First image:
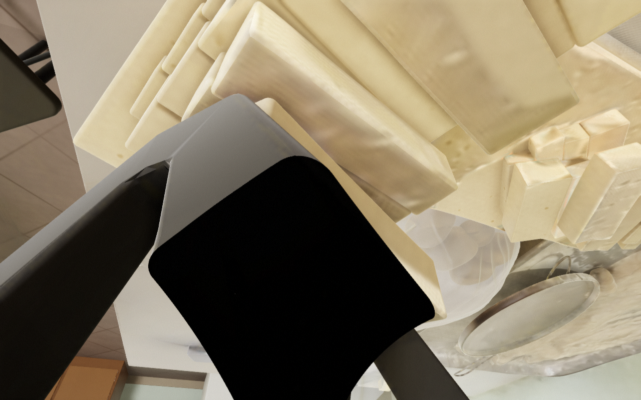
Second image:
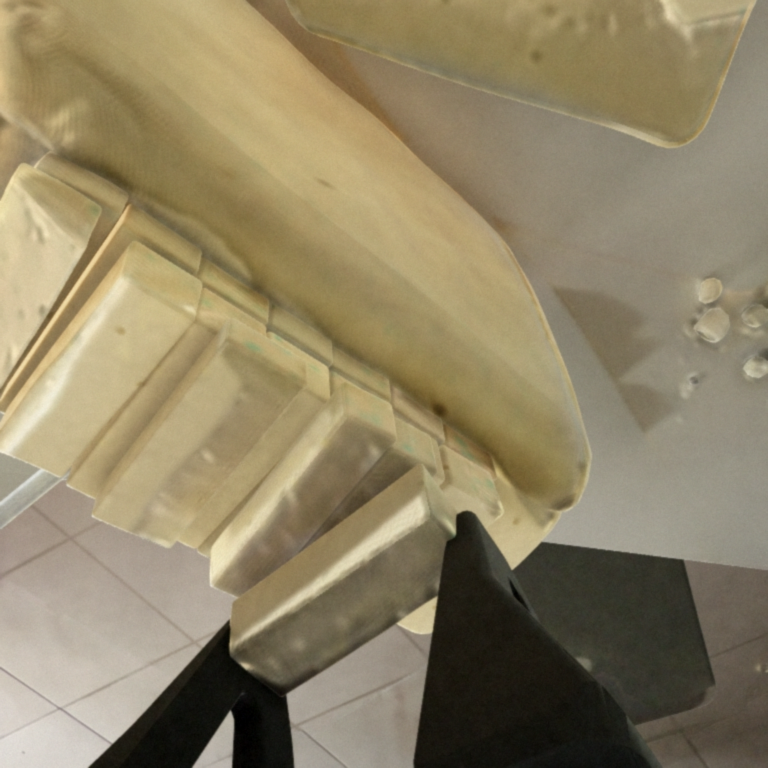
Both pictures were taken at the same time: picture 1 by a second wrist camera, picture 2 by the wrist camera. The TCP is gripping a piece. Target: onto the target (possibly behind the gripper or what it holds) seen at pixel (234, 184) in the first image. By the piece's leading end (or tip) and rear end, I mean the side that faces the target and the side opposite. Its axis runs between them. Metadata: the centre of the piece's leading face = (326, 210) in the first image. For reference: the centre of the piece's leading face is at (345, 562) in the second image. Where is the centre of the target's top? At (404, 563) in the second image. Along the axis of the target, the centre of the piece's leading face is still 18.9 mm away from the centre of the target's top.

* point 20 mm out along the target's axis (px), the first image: (217, 253)

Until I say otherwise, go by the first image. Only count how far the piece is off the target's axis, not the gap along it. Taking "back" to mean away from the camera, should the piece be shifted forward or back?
back

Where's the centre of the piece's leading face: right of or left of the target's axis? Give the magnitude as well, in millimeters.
right, 19.7 mm

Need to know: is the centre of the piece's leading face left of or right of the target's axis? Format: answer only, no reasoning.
right
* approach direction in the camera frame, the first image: [0.00, -0.73, 0.68]
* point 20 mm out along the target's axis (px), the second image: (415, 636)

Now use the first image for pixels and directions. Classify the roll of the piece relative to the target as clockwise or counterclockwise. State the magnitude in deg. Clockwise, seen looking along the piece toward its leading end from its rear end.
clockwise, 7°

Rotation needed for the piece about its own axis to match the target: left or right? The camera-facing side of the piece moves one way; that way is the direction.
left

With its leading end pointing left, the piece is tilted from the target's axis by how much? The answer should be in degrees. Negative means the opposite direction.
-1

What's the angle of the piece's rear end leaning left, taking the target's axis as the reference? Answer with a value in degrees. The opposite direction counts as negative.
1

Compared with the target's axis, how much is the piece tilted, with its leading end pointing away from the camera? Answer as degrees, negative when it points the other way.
0
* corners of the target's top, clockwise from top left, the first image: (153, 102), (325, 214), (287, 238), (121, 148)
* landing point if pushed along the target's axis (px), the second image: (340, 494)
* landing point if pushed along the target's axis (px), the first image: (325, 145)
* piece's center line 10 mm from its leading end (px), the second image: (347, 604)

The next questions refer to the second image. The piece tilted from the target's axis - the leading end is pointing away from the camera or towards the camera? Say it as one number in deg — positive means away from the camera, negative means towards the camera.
-1
